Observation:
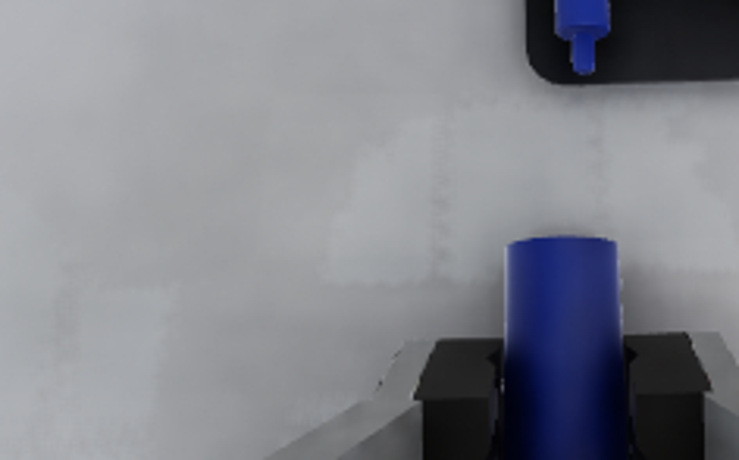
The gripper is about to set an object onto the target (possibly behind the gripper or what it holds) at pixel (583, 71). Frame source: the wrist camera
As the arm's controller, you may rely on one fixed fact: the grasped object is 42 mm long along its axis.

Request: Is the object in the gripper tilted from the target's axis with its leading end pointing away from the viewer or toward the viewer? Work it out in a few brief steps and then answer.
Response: If it were straight, the object would be seen about 93° from end-on
It's seen about 80° from end-on
Its back end leans 93 - 80 = 13° toward the viewer, so its leading end points away from the viewer
=> Away
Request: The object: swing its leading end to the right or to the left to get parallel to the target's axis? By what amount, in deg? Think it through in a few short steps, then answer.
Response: Leading end at [562, 247]
20 mm back along its center line: [564, 386]
If it were straight, that would be at [565, 380]
The difference has a component of 0.6 px to the left
At about 6.5 px/mm, that's 0.6 / 6.5 = 0.1 mm
Its back end leans asin(0.1 / 20) = 0° that way
=> 0°
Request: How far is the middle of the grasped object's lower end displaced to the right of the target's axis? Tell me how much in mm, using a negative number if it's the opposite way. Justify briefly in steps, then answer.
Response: Leading end at [562, 247], target at [583, 71]
Gap along the axis ≈ 32.8 mm
Pushed straight on, it lands at [557, 59]
Its miss has a component of 26.3 px to the left
Scale that way ≈ 5.22 px/mm
Offset = 26.3 / 5.22 = 5.0 mm
=> -5.0
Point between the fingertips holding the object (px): [563, 375]
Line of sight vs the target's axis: 75°
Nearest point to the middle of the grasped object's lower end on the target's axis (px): [590, 243]
